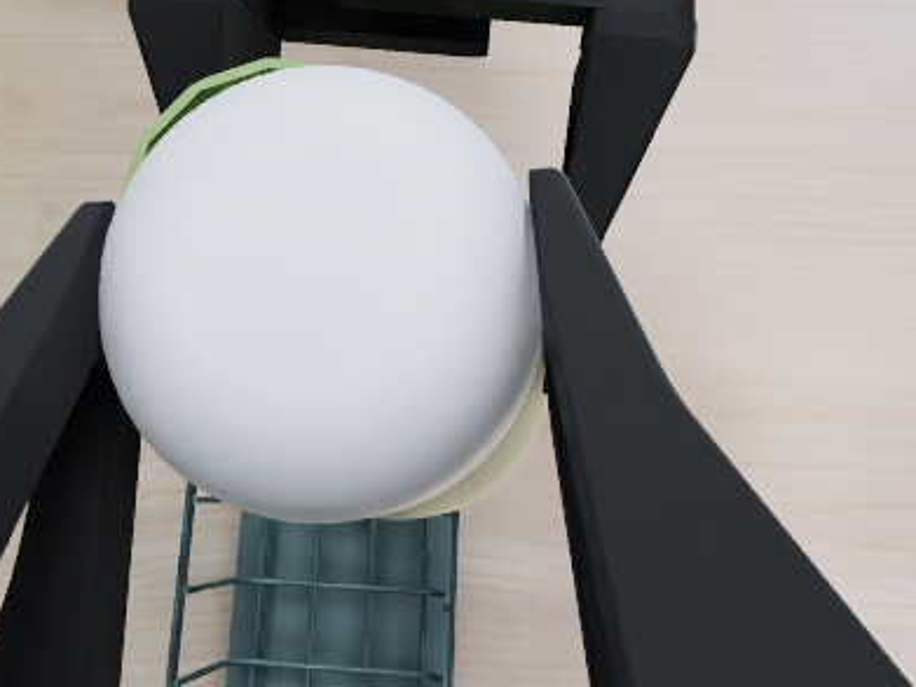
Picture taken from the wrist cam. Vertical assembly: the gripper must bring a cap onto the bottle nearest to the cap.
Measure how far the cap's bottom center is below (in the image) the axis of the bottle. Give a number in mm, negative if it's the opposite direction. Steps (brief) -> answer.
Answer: Bottom at (348, 308), bottle at (269, 205)
Gap along the axis ≈ 5.1 mm
Pushed straight on, it lands at (354, 314)
Its miss has a component of 110.6 px down in the image
Scale that way ≈ 8.57 px/mm
Offset = 110.6 / 8.57 = 12.9 mm
Answer: 12.9
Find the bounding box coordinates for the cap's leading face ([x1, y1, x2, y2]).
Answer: [157, 120, 543, 518]
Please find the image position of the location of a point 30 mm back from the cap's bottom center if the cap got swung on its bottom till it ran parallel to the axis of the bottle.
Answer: (304, 260)
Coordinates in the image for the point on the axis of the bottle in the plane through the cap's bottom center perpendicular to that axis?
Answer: (261, 195)
